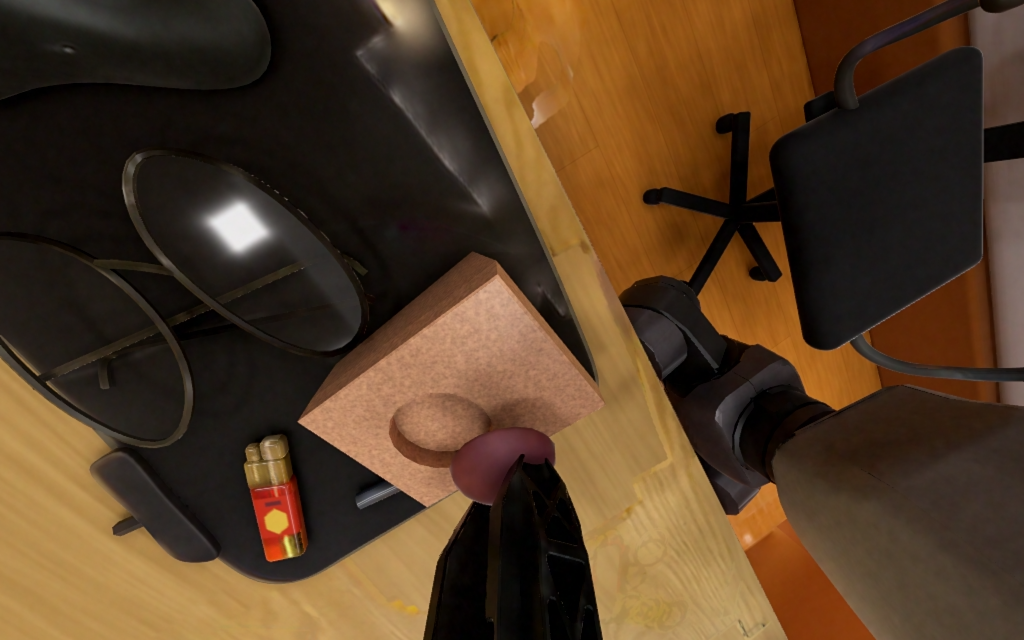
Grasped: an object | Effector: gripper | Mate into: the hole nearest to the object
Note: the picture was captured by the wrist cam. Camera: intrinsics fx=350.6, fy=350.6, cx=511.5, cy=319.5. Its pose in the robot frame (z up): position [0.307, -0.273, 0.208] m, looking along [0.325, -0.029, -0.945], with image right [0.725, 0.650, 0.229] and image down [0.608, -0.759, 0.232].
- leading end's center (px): (502, 454)
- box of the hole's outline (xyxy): [388, 393, 492, 467]
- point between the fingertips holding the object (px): (506, 465)
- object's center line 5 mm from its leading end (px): (504, 467)
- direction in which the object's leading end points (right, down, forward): [-0.20, -0.65, 0.73]
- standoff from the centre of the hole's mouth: 20.0 mm
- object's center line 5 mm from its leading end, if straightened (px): (503, 465)
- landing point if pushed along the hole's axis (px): (500, 416)

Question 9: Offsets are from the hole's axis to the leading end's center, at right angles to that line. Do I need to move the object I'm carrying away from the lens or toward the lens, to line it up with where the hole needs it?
I need to move it away from the lens.

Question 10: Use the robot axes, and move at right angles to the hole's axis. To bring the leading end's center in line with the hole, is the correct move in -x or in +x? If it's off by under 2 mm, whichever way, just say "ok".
-x

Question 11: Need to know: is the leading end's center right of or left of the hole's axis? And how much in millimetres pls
right, 24.7 mm

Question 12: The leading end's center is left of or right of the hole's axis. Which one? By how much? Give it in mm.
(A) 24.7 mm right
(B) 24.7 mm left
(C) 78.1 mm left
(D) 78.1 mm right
A

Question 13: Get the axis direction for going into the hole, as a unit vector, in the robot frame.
[-0.06, 0.29, -0.95]

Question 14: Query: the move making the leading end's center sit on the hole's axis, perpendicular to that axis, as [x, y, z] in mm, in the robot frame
[-12.9, -22.5, -6.1]

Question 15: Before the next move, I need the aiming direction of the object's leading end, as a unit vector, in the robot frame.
[-0.30, 0.34, -0.89]

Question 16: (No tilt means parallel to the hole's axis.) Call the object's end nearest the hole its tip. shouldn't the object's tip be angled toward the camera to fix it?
no

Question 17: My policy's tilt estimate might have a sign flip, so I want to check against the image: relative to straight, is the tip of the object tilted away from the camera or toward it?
The tip is tilted toward the camera.
